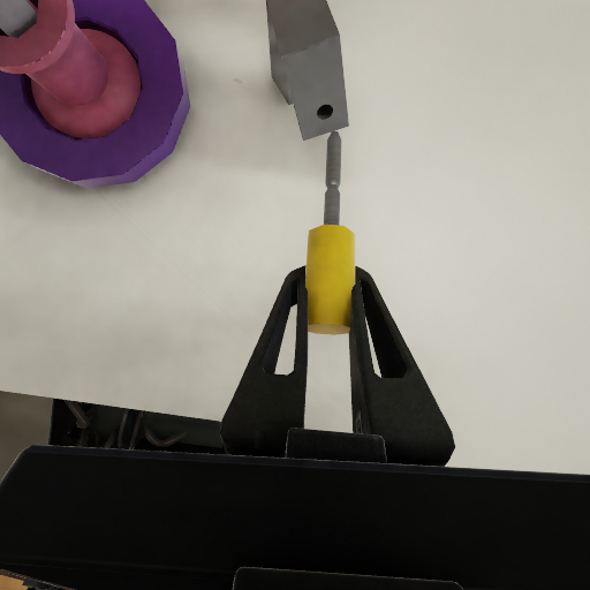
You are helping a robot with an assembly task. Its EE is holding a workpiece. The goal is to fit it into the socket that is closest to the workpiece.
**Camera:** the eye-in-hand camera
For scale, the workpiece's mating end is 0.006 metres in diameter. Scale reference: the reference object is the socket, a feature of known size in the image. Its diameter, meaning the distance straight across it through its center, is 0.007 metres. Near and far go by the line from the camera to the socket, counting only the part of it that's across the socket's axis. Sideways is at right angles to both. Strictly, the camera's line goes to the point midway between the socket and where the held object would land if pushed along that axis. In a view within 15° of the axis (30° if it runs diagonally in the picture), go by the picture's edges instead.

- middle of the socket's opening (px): (325, 112)
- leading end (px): (334, 133)
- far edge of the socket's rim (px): (327, 118)
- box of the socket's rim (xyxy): [317, 104, 333, 119]
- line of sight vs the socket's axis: 39 degrees
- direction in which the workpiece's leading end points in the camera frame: [0.07, -0.95, 0.30]
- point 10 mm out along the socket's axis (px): (330, 128)
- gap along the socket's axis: 11.5 mm
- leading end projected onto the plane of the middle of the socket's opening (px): (328, 114)
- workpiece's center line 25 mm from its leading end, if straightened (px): (348, 178)

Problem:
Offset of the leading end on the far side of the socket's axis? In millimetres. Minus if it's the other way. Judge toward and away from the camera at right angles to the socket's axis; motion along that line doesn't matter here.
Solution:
2.1

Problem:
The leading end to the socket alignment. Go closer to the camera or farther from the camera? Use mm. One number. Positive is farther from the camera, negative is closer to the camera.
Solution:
-2.1

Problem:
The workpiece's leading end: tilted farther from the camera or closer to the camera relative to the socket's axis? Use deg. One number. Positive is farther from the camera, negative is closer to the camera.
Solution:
-2

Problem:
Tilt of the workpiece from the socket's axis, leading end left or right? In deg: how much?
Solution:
15 degrees right

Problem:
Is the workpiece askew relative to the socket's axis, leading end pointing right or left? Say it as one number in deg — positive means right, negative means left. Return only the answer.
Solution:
15
